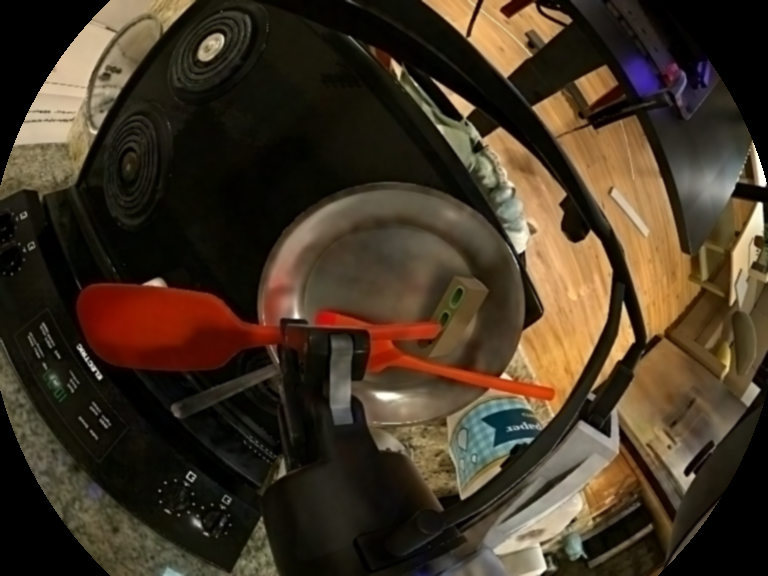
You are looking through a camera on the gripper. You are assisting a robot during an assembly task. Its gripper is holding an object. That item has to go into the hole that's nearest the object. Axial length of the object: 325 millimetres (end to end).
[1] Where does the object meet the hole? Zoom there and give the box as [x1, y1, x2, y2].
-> [370, 290, 470, 390]
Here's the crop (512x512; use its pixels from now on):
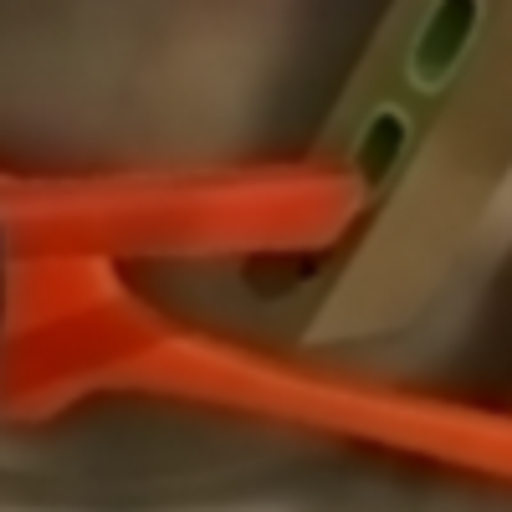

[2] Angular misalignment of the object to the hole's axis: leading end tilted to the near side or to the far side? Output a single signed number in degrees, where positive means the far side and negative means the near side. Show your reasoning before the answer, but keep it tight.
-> If it were straight, the object would be seen about 41° from end-on
It's seen about 45° from end-on
Its back end leans 45 - 41 = 4° to the far side, so its leading end points to the near side
So: -4

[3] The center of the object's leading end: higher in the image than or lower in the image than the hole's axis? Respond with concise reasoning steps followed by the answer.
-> Leading end at (349, 203), hole at (374, 158)
Gap along the axis ≈ 9.3 mm
Pushed straight in, it lands at (377, 201)
Its miss has a component of 43.1 px toward the bottom of the picture
Scale that way ≈ 4.69 px/mm
Offset = 43.1 / 4.69 = 9.2 mm
So: Lower

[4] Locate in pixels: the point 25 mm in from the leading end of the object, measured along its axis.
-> (259, 208)

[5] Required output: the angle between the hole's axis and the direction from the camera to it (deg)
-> 40

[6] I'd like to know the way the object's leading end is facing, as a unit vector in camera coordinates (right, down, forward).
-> [0.83, 0.05, 0.55]

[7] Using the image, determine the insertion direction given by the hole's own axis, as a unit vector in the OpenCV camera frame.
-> [0.79, 0.06, 0.61]

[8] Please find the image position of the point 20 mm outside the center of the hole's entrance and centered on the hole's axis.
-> (311, 160)

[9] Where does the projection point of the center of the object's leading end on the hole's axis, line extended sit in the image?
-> (345, 159)

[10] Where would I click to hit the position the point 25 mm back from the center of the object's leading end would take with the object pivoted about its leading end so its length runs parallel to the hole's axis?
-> (265, 208)
